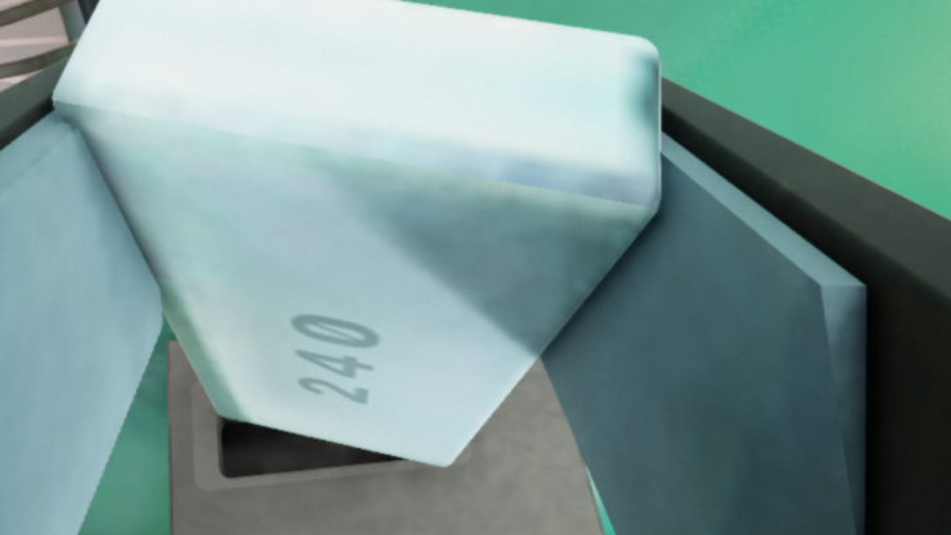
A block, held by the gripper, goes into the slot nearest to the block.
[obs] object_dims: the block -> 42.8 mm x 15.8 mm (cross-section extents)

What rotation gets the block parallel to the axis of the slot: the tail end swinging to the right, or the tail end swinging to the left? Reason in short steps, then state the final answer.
Leading end at [338, 400]
50 mm back along its center line: [345, 288]
If it were straight, that would be at [383, 290]
The difference has a component of 37.9 px to the left
At about 8.27 px/mm, that's 37.9 / 8.27 = 4.6 mm
Its tail end leans asin(4.6 / 50) = 5° that way, so its leading end points to the right
Answer: right
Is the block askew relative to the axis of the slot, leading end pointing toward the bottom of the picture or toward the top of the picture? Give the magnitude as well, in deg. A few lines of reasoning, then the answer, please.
Leading end at [338, 400]
50 mm back along its center line: [345, 288]
If it were straight, that would be at [383, 290]
The difference has a component of 1.6 px toward the top of the picture
At about 7.69 px/mm, that's 1.6 / 7.69 = 0.2 mm
Its tail end leans asin(0.2 / 50) = 0° that way
Answer: 0 degrees
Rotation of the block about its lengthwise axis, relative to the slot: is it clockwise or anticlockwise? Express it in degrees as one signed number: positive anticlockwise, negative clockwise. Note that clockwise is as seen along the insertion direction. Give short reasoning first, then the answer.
Across its leading end, its midline runs from [226, 375] to [456, 426]
Matched to the slot, that would run from [221, 413] to [454, 386]
So it's rolled about 19° clockwise
Answer: -19
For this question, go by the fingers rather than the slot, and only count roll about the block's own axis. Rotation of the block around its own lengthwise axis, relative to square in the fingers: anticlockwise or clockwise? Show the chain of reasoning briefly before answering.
Across its leading end, its midline runs from [226, 375] to [456, 426]
Square in the fingers, that would run from [222, 396] to [457, 403]
So it's rolled about 11° clockwise
Answer: clockwise
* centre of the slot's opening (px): [330, 420]
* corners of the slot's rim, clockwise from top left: [214, 386], [432, 366], [449, 455], [219, 479]
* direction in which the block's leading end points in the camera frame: [0.02, 0.48, 0.88]
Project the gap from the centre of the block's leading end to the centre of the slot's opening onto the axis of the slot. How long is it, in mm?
Hard to tell from nearly end-on: probably 1 to 17 mm. A side view would settle it.
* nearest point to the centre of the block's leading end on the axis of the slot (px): [338, 401]
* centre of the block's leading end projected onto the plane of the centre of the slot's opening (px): [331, 418]
